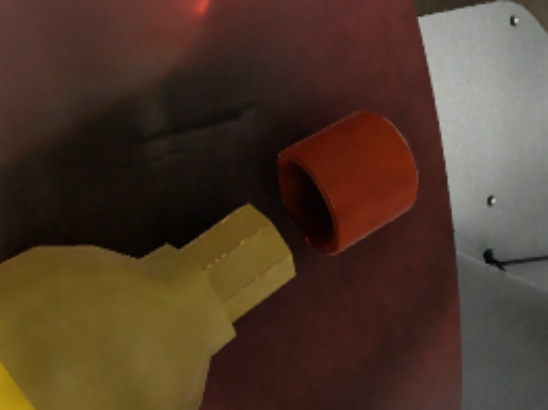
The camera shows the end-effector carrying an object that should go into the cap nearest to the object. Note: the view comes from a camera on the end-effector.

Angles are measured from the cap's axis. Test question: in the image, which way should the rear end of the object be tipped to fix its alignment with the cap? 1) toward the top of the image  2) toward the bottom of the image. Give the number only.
1

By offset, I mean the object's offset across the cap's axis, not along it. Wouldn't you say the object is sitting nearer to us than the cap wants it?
No

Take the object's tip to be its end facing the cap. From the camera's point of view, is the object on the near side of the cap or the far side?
The far side.

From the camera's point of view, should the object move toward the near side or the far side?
Toward the near side.

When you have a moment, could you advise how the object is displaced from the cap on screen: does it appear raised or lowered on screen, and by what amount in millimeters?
Lowered, 2.3 mm

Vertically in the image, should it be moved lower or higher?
Higher

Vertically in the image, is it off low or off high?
Low
